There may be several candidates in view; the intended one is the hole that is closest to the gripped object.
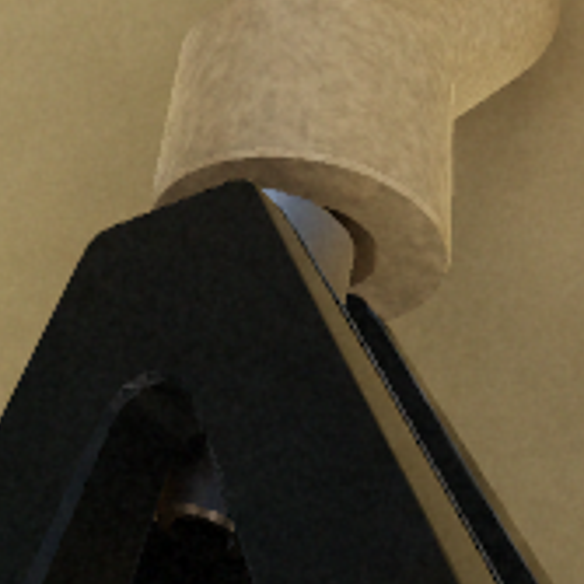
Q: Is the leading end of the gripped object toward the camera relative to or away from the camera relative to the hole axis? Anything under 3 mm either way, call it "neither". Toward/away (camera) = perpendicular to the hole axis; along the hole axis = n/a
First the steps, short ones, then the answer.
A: Leading end at (277, 226), hole at (295, 248)
Gap along the axis ≈ 2.7 mm
Pushed straight in, it lands at (281, 197)
Its miss has a component of 49.0 px toward the camera
Scale that way ≈ 7.3 px/mm
Offset = 49.0 / 7.3 = 6.7 mm
=> toward
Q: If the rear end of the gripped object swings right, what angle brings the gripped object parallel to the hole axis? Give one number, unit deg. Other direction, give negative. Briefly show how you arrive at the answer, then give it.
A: Leading end at (277, 226)
20 mm back along its center line: (213, 483)
If it were straight, that would be at (245, 485)
The difference has a component of 32.6 px left
At about 15.32 px/mm, that's 32.6 / 15.32 = 2.1 mm
Its rear end leans asin(2.1 / 20) = 6° that way, so its leading end points right
=> 6
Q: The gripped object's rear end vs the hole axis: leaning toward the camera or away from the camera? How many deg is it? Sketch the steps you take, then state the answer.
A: Leading end at (277, 226)
20 mm back along its center line: (213, 483)
If it were straight, that would be at (245, 485)
The difference has a component of 5.9 px away from the camera
At about 6.81 px/mm, that's 5.9 / 6.81 = 0.9 mm
Its rear end leans asin(0.9 / 20) = 3° that way, so its leading end points toward the camera
=> away, 3°
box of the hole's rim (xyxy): [213, 199, 378, 294]
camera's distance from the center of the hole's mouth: 11.7 cm
